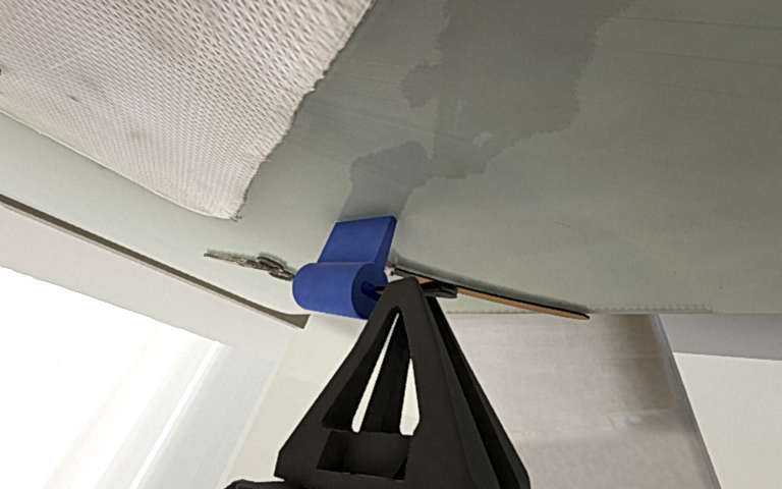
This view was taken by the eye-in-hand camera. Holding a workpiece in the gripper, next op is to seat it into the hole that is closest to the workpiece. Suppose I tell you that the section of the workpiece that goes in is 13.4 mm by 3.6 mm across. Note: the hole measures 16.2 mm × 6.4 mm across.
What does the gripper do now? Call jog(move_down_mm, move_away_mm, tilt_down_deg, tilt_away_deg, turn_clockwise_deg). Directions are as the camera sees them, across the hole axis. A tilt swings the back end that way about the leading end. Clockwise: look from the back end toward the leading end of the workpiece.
jog(0.3, -4.9, 5, 0, 7)

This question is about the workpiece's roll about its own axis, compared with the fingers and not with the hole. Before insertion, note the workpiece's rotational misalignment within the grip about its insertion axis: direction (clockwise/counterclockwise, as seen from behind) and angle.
Counterclockwise, 8°
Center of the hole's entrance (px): (371, 291)
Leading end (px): (380, 291)
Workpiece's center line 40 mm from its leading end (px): (453, 289)
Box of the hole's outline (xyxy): [360, 280, 381, 301]
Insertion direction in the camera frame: [-0.78, 0.04, 0.62]
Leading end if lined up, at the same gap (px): (374, 291)
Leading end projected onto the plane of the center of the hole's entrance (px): (378, 291)
